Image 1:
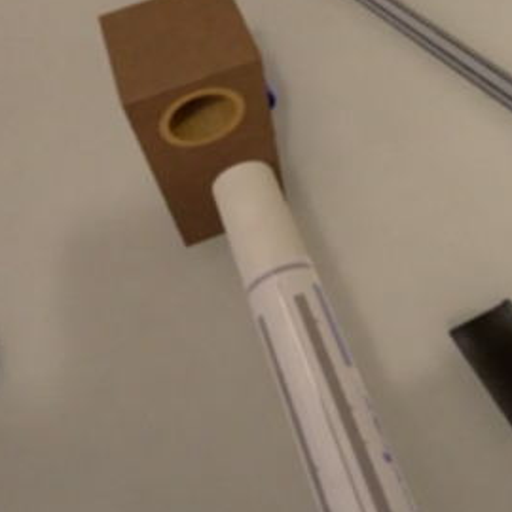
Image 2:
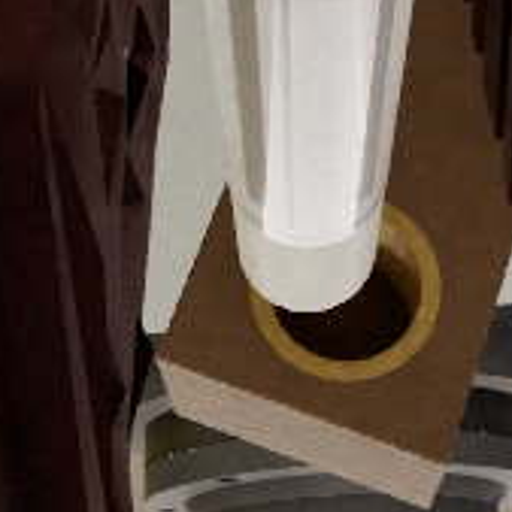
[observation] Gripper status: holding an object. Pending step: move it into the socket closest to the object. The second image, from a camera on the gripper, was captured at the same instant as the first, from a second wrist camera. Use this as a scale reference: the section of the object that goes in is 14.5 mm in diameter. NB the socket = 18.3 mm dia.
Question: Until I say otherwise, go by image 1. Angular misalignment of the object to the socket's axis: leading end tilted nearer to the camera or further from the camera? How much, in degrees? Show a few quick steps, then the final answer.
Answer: If it were straight, the object would be seen about 60° from end-on
It's seen about 59° from end-on
Its tail end leans 60 - 59 = 1° nearer to the camera, so its leading end points further from the camera
Answer: Further, 1°
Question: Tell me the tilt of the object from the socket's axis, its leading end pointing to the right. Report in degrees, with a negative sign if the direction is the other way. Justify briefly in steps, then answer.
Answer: Leading end at (241, 179)
50 mm back along its center line: (328, 407)
If it were straight, that would be at (329, 407)
The difference has a component of 1.5 px to the left
At about 5.56 px/mm, that's 1.5 / 5.56 = 0.3 mm
Its tail end leans asin(0.3 / 50) = 0° that way
Answer: 0
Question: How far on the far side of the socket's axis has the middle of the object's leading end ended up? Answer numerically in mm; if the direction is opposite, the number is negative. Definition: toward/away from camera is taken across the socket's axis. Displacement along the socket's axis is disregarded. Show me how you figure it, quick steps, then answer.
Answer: Image 1: leading end at (241, 179), socket at (202, 118)
Image 2: leading end at (307, 245), socket at (345, 284)
Let g be the gap along the axis, d the offset away from image 1's camera, and s the offset to the right in image 1
s ≈ 3.6 mm
In image 1 it looks 16.3 mm out along the axis: 0.81 g + 0.59 d - 0.01 s = 16.3
In image 2 it looks 3.6 mm out along the axis: 0.28 g + 0.94 d + 0.21 s = 3.6
Solving: g = 22.9 mm, d = -3.8 mm
Answer: -3.8
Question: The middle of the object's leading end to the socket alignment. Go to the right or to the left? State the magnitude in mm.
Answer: Left, 3.6 mm
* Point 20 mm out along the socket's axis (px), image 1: (226, 182)
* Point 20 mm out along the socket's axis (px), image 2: (348, 231)
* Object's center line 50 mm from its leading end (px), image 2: (308, 54)
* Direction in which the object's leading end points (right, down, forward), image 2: [0.02, 0.47, 0.88]
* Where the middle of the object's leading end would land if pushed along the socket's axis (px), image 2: (307, 304)
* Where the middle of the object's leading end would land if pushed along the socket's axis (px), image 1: (212, 105)
